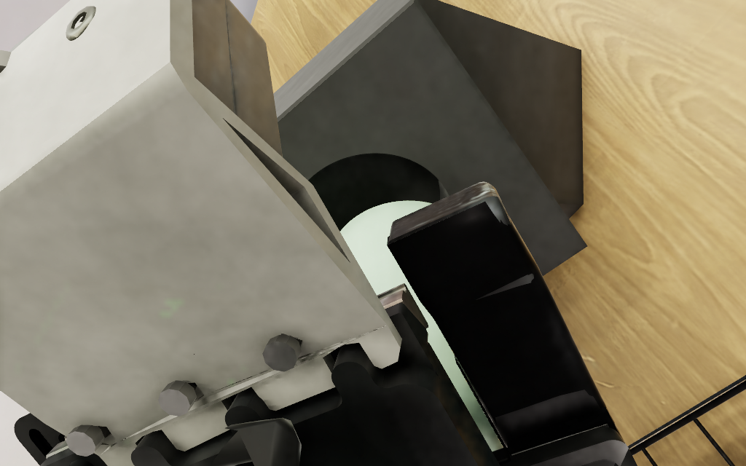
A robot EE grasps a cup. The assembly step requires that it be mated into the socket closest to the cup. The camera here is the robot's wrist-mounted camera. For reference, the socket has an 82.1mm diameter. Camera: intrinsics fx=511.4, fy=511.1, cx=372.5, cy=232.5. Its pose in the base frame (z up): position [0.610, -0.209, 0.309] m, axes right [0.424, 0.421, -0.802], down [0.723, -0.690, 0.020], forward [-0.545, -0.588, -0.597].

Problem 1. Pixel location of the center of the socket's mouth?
(372, 233)
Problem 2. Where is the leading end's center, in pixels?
(407, 271)
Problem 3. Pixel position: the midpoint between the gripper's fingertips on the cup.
(428, 397)
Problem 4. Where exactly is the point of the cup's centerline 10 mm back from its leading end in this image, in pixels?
(408, 283)
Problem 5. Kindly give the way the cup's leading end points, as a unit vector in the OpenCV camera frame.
[0.02, -0.51, 0.86]
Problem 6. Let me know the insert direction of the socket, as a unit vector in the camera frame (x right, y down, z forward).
[-0.12, -0.50, 0.86]
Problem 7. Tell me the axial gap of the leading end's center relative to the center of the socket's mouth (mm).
8.2
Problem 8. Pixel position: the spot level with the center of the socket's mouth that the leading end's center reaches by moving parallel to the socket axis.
(404, 262)
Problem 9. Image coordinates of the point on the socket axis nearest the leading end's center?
(374, 241)
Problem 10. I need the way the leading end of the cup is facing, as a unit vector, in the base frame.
[-0.83, -0.14, -0.54]
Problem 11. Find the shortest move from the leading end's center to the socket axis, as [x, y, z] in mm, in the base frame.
[-11.7, 9.9, 19.5]
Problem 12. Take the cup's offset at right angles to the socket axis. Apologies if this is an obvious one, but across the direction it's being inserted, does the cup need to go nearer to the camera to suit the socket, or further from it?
nearer
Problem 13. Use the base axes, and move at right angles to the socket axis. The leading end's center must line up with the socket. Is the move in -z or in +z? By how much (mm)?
19.5 mm +z
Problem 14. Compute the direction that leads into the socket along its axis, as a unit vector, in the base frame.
[-0.88, -0.21, -0.42]
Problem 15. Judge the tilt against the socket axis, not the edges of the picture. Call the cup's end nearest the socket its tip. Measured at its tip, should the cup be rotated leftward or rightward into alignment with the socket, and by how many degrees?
Leftward, 8°
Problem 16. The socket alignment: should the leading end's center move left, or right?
Left
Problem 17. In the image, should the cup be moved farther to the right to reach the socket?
No
